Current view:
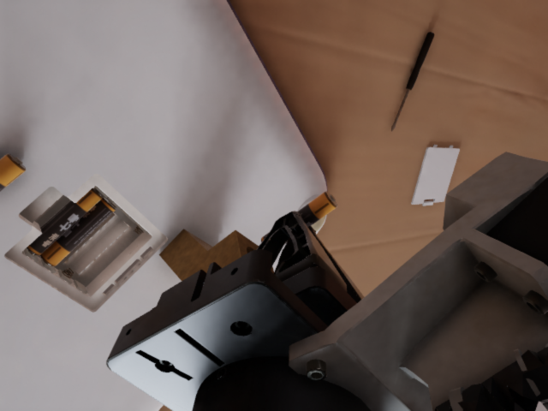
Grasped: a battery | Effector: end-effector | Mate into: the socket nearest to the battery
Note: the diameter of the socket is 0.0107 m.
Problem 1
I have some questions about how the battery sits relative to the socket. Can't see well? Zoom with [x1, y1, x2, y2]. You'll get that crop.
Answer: [230, 170, 340, 280]
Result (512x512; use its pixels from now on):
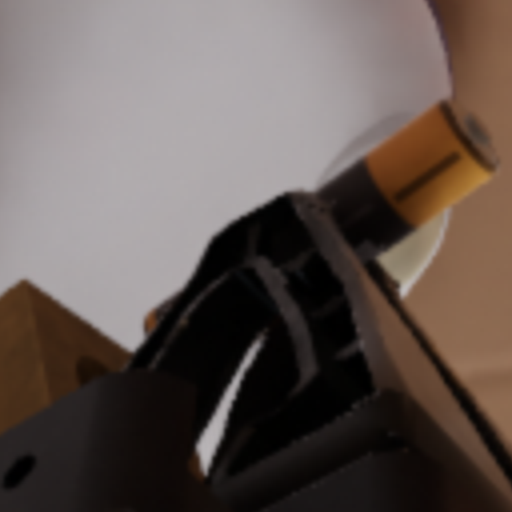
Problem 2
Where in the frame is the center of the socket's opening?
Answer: (107, 394)
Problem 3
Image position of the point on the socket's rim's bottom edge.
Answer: (134, 433)
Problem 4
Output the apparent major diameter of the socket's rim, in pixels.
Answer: 94 px
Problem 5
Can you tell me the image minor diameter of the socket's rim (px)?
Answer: 37 px
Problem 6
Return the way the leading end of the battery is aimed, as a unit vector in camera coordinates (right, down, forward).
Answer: [-0.76, 0.57, 0.30]
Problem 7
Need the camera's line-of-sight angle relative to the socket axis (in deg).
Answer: 66.7°
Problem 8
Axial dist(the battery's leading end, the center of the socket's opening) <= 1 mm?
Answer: no
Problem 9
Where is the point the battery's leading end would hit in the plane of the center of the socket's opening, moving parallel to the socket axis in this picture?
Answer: (116, 390)
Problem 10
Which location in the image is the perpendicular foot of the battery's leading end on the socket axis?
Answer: (160, 356)
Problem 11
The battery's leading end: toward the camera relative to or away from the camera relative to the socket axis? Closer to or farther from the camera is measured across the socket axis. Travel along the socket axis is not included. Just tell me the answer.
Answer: away
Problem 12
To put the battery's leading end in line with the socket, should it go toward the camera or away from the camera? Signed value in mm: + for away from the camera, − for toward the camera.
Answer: -2.9
